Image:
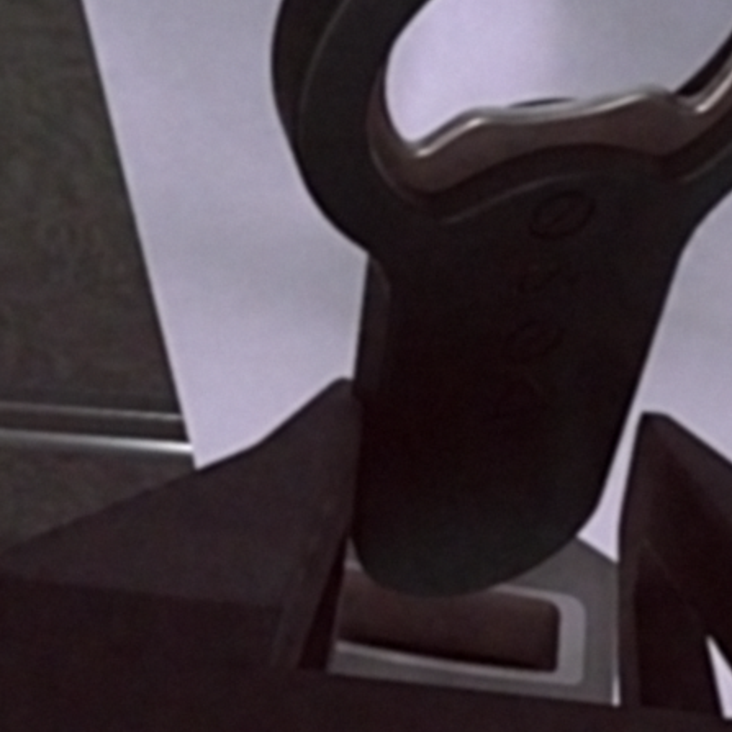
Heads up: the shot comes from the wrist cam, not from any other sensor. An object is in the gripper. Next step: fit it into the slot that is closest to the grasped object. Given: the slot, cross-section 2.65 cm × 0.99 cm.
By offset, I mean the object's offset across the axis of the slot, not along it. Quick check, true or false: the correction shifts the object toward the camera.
False

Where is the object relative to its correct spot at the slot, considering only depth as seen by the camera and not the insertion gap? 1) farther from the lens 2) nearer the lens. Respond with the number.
2

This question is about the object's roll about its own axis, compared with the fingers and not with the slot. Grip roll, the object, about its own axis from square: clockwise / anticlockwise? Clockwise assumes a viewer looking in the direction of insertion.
anticlockwise

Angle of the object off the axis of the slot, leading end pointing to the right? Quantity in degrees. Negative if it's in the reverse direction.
0.9

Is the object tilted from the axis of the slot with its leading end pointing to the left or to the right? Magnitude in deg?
0.9° right

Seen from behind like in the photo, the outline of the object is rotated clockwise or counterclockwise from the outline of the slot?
counterclockwise

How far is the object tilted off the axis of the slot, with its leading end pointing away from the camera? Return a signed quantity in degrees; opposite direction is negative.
-0.8
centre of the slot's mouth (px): (442, 620)
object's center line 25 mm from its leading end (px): (487, 417)
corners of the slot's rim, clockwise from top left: (330, 564), (562, 601), (557, 678), (318, 641)
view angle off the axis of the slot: 30.9°
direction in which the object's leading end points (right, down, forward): [-0.10, 0.67, 0.74]
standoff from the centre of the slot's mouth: 15.0 mm
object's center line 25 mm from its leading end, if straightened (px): (491, 421)
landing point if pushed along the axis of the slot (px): (436, 633)
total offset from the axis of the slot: 1.8 mm
